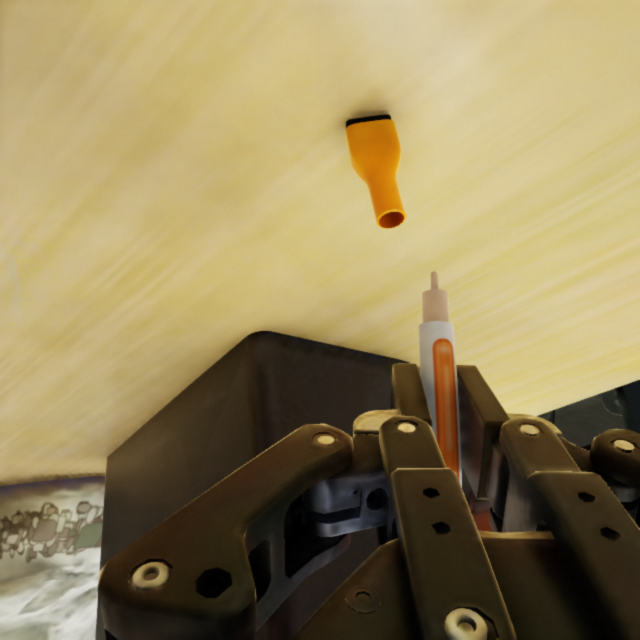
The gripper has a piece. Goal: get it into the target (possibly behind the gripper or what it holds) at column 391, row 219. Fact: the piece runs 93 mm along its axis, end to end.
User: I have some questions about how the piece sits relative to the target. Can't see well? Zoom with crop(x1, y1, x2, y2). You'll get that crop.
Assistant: crop(330, 160, 570, 400)
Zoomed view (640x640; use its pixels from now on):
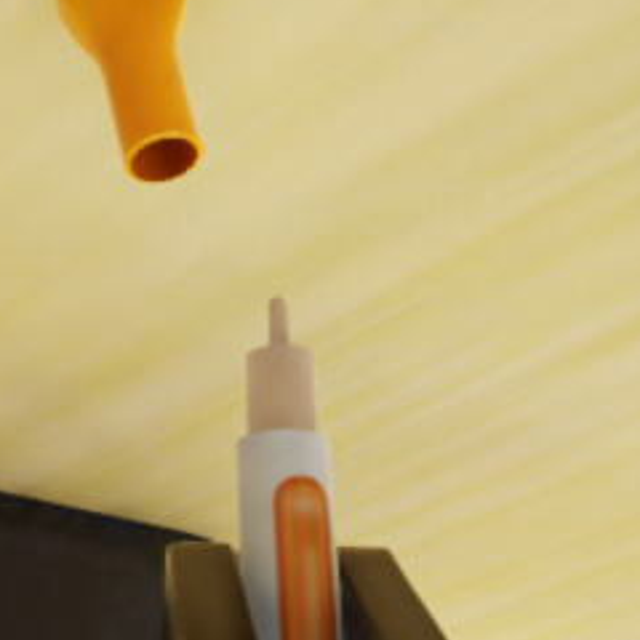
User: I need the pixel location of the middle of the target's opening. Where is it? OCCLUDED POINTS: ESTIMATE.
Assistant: (163, 159)
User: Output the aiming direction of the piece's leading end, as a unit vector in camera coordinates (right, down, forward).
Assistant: [0.03, -0.95, 0.32]
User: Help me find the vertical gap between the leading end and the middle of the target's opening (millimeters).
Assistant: 29 mm
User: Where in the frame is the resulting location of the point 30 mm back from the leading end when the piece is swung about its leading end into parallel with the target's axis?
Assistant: (343, 533)
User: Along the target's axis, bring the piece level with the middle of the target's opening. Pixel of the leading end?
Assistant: (223, 103)
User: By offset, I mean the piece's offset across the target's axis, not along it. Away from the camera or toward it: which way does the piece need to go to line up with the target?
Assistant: away
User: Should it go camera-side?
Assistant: No.
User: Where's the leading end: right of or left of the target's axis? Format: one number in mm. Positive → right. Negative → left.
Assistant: 9
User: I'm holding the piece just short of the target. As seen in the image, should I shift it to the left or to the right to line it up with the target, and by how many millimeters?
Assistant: To the left, 9 mm
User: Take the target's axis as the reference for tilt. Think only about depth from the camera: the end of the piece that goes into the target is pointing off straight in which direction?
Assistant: Toward the camera
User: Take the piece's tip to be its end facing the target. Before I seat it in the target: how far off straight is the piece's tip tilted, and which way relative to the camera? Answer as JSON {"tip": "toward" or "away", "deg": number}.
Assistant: {"tip": "toward", "deg": 7}
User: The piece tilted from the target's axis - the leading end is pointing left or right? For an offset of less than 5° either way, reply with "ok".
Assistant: Right
